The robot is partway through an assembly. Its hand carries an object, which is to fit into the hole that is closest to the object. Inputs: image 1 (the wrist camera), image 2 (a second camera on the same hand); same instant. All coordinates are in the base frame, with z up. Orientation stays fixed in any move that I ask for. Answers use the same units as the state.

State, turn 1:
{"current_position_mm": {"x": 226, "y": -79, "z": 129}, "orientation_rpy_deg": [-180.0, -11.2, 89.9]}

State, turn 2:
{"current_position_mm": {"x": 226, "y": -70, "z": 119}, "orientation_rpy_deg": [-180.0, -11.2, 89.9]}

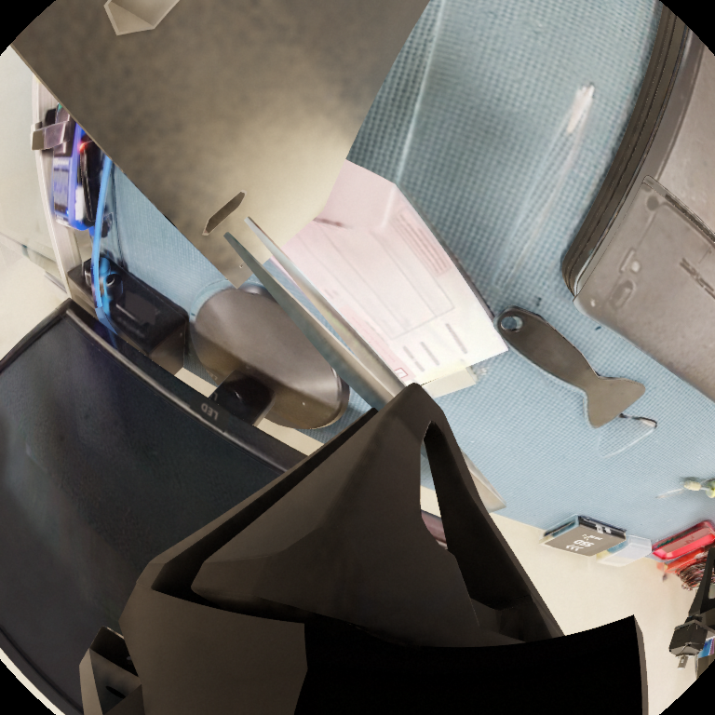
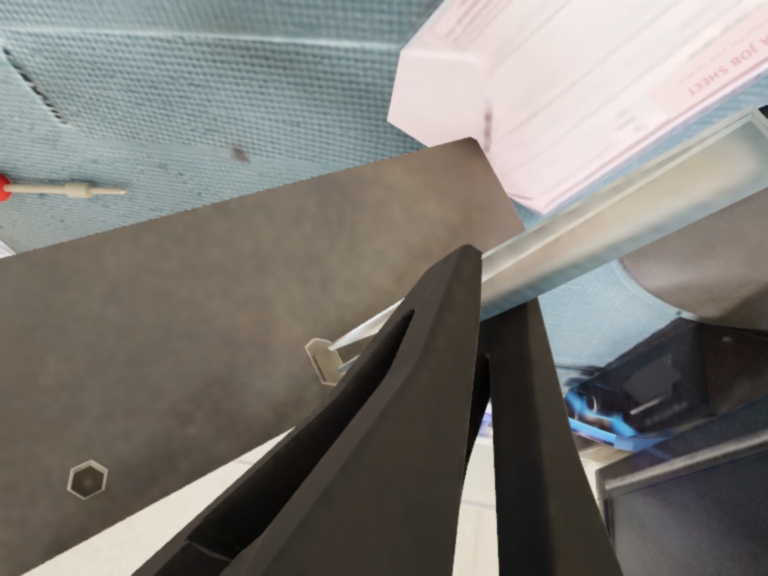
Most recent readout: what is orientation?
[-180.0, -11.2, 89.9]

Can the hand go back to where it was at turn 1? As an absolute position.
{"x": 226, "y": -79, "z": 129}

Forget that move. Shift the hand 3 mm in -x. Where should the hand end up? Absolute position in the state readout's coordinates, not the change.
{"x": 223, "y": -70, "z": 119}
